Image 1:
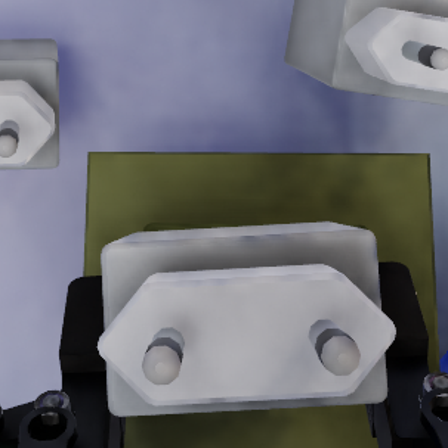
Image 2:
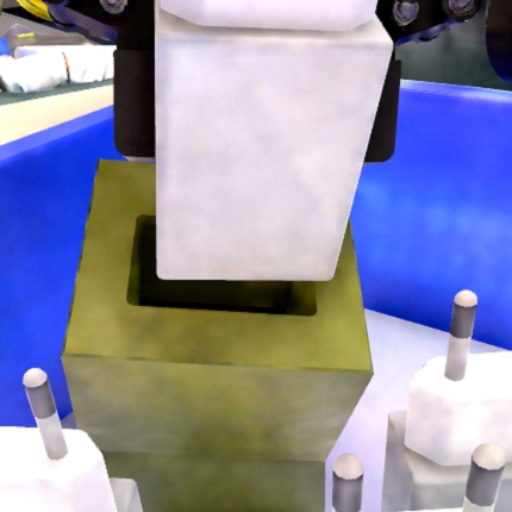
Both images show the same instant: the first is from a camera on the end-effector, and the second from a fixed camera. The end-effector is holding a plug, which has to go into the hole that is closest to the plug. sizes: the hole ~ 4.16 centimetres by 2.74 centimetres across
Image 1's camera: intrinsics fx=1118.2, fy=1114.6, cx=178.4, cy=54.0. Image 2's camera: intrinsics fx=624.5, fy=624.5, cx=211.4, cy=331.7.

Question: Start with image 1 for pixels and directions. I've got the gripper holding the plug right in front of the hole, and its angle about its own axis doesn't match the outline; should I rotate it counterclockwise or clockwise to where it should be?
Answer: Rotate it 4° clockwise.

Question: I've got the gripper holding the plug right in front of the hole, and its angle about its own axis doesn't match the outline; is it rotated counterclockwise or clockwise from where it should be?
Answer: It's rotated 4° counterclockwise from where it should be.

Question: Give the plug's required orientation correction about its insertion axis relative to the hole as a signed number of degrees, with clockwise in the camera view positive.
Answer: 4°

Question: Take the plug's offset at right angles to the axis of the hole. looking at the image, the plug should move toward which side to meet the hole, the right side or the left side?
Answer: the right side

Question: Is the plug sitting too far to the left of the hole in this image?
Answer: Yes

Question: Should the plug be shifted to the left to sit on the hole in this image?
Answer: No

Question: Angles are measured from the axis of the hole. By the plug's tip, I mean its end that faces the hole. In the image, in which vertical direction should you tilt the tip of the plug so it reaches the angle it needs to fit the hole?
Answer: Down

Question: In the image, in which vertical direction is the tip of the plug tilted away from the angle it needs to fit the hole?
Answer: Up

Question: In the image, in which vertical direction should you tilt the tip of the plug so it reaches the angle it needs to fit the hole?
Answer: Down

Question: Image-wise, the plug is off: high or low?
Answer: High

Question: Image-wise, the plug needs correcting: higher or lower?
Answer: Lower
